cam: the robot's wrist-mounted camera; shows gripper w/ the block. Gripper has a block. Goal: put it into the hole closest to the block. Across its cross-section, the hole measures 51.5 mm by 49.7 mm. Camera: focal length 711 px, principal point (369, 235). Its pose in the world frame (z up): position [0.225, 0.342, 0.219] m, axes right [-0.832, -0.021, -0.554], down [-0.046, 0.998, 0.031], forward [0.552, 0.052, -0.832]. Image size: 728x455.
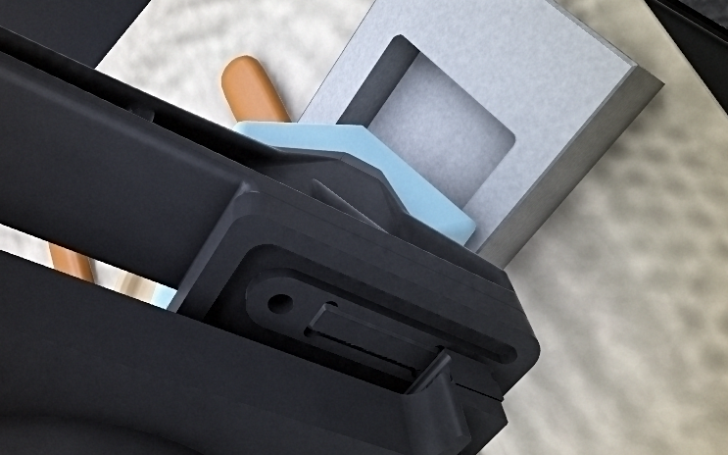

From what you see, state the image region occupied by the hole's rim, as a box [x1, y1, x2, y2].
[311, 30, 519, 270]
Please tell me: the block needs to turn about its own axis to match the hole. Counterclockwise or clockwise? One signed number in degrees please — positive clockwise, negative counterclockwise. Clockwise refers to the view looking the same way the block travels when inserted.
2.4
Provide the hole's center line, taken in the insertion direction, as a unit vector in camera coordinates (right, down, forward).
[0.55, -0.03, 0.83]
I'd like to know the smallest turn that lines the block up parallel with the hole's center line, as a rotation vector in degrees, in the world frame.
[4, 2, 0]
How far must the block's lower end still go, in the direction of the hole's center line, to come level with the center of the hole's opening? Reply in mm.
3.0 mm
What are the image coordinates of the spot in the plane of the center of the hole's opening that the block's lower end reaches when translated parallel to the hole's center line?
(383, 232)
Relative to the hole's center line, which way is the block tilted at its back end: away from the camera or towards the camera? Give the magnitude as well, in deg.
towards, 2.3 deg
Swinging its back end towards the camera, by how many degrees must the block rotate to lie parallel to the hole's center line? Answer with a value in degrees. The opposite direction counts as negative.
-2.3
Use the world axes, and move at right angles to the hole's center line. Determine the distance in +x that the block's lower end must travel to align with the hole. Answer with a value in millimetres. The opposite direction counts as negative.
-7.1
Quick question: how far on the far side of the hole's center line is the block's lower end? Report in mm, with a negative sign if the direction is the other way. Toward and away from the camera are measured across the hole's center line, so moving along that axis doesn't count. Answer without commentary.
6.6
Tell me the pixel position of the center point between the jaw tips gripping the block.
(307, 237)
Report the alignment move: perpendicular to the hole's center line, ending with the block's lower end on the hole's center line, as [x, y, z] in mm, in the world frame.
[-7.1, -24.8, 0.0]
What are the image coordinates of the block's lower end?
(378, 232)
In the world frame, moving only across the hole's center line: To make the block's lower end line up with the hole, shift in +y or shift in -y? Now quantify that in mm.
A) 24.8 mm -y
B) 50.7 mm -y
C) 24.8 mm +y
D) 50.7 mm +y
A
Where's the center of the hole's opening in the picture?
(405, 150)
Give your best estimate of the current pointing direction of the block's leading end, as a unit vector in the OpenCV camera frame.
[0.52, -0.11, 0.85]
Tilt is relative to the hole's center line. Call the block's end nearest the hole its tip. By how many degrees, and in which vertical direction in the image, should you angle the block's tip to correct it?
4.4° down
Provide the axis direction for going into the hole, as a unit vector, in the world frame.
[0.00, 0.00, -1.00]
